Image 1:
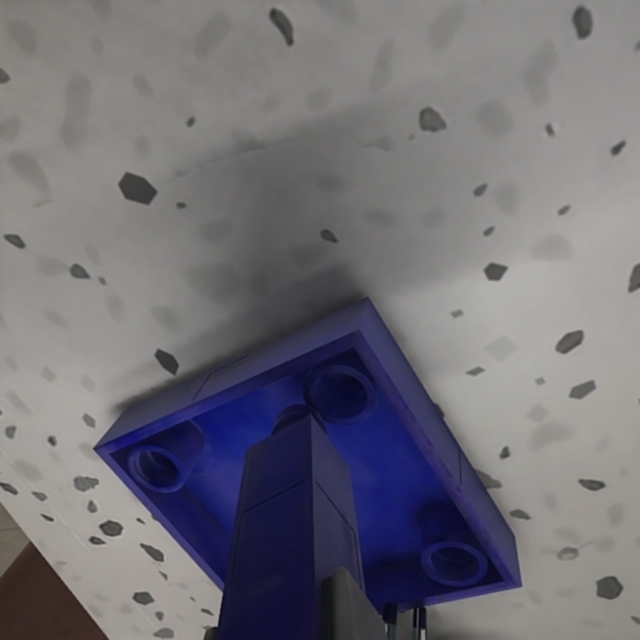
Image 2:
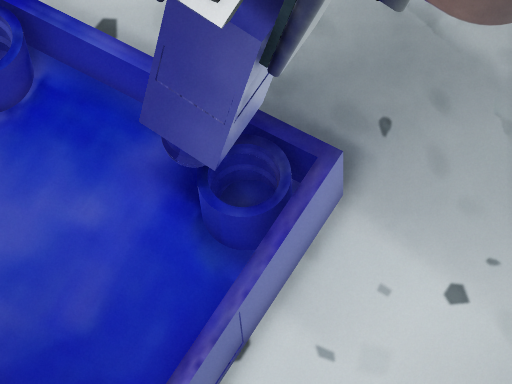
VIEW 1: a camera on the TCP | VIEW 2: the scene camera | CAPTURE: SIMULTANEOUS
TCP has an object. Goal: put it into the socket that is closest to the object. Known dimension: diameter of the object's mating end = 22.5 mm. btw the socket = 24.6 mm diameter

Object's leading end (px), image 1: x=298, y=422
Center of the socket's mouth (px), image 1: x=339, y=396
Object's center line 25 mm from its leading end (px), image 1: x=298, y=457
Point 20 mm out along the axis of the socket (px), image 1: x=331, y=425
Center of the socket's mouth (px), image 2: x=243, y=175
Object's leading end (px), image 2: x=192, y=140
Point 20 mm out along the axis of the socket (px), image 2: x=240, y=145
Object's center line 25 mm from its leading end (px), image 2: x=201, y=112
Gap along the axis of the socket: 7.8 mm
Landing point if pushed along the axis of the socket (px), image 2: x=193, y=151
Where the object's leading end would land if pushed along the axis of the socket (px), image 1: x=302, y=412
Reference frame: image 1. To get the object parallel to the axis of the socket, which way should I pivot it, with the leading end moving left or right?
Right
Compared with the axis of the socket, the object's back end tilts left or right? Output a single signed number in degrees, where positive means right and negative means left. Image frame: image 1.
+11
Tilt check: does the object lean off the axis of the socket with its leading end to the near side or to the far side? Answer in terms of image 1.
Far side
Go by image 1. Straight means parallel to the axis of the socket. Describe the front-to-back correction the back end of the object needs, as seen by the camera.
Leaning away from the camera
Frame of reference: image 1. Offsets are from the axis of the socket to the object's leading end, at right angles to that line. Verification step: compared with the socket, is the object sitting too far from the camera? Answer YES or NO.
YES
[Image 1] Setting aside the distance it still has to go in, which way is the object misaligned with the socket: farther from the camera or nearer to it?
Farther
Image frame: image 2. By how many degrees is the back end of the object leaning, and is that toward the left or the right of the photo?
10°, toward the right.
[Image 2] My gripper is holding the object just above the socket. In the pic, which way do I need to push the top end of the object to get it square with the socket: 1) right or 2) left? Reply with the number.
2
